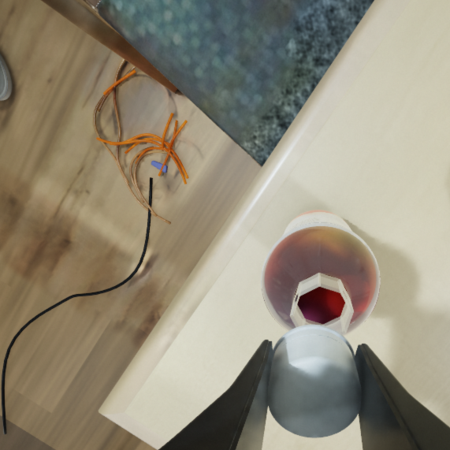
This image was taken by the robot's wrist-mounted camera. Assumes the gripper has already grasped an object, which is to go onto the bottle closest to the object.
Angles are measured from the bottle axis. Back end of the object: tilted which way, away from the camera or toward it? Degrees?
Away from the camera, 6°
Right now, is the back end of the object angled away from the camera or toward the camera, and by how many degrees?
Away from the camera, 6 degrees
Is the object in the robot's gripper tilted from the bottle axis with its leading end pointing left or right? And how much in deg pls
left, 1°
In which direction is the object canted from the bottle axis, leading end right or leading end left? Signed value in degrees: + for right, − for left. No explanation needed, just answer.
-1
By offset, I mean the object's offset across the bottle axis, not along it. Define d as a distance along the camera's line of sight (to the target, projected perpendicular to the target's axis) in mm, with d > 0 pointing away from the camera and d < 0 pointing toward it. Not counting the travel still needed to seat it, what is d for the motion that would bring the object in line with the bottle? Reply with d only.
-14.1
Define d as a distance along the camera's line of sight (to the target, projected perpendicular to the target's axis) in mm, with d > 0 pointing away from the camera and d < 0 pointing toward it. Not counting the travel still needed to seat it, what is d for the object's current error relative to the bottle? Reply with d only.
14.1
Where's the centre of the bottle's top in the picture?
(321, 313)
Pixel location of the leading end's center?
(312, 362)
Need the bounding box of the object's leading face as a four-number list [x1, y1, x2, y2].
[270, 324, 355, 398]
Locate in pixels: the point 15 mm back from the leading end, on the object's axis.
(313, 385)
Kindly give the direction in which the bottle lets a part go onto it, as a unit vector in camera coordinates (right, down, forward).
[0.05, -0.23, 0.97]
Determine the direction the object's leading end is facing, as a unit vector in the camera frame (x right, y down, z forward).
[0.02, -0.33, 0.94]
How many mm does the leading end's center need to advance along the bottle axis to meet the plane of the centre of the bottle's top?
16.0 mm
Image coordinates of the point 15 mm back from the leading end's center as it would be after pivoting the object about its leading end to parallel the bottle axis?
(312, 381)
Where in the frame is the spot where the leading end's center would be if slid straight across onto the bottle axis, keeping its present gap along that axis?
(322, 327)
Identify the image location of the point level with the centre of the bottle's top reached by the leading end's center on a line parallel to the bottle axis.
(313, 346)
